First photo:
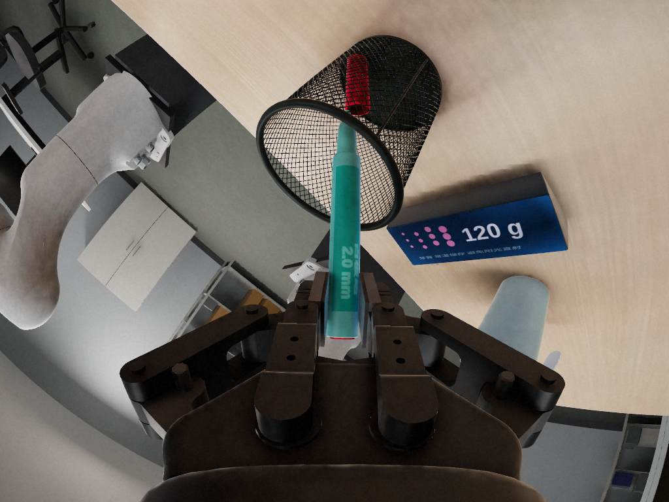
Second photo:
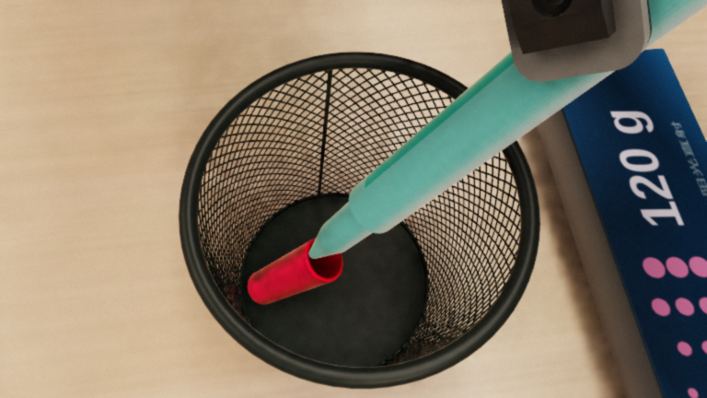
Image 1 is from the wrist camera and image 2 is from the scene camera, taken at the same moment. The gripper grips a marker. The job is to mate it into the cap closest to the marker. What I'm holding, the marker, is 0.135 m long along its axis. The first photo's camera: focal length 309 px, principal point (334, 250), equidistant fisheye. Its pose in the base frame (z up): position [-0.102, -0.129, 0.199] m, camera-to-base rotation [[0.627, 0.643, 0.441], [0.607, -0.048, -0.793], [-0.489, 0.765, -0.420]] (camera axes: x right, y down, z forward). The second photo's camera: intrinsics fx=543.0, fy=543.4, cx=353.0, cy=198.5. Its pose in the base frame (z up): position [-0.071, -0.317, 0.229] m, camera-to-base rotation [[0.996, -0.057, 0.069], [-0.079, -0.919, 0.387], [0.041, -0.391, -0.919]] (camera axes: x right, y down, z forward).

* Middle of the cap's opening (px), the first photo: (357, 109)
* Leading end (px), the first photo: (347, 110)
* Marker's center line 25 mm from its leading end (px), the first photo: (346, 143)
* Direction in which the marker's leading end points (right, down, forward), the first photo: [0.03, -0.98, 0.21]
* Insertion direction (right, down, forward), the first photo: [0.02, -1.00, 0.07]
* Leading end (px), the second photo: (312, 255)
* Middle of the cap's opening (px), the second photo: (325, 258)
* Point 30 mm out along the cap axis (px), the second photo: (381, 232)
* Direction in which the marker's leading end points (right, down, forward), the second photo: [-0.54, 0.45, 0.71]
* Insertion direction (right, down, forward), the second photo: [-0.63, 0.35, 0.70]
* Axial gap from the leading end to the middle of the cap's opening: 3.5 mm
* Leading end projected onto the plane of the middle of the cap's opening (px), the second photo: (306, 257)
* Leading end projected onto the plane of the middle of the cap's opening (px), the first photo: (347, 106)

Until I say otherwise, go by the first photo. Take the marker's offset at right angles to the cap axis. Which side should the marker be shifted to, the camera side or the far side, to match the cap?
The far side, 4.7 mm.

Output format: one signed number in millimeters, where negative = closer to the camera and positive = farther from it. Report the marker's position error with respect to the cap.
-4.7

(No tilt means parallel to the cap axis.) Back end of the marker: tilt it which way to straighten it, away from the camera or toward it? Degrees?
Away from the camera, 8°

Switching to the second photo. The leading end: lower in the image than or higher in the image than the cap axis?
Higher

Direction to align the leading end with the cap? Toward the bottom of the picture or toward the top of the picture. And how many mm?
3.1 mm down

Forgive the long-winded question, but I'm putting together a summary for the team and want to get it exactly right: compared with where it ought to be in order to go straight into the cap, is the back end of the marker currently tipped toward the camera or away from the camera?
Toward

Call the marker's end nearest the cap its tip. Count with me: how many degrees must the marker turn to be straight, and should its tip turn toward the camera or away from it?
2 degrees, toward the camera.
